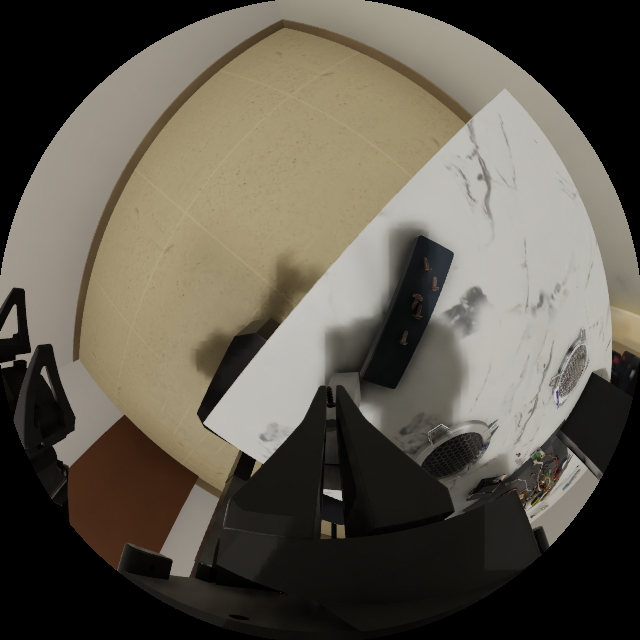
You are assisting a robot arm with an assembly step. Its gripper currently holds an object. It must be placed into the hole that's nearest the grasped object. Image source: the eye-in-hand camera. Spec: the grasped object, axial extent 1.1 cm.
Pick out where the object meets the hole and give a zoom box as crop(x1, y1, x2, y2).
crop(270, 340, 370, 440)
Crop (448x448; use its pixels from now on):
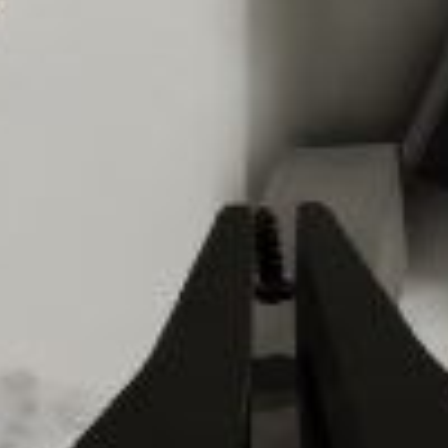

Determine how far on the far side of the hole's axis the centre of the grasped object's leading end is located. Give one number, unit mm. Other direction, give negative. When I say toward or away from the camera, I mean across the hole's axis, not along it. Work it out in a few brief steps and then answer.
Leading end at (275, 300), hole at (266, 381)
Gap along the axis ≈ 18.7 mm
Pushed straight in, it lands at (294, 414)
Its miss has a component of 37.1 px towards the camera
Scale that way ≈ 5.16 px/mm
Offset = 37.1 / 5.16 = 7.2 mm
So: -7.2

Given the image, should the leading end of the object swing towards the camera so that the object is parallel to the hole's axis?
no

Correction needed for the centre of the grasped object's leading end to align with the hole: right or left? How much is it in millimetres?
left, 2.7 mm

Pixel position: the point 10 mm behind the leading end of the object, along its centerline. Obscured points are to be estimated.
(263, 217)

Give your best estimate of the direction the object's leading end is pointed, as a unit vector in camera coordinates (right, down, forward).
[0.14, 0.99, -0.09]

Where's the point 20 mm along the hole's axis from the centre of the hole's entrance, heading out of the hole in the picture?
(245, 260)

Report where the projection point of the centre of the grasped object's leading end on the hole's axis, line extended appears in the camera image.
(246, 269)
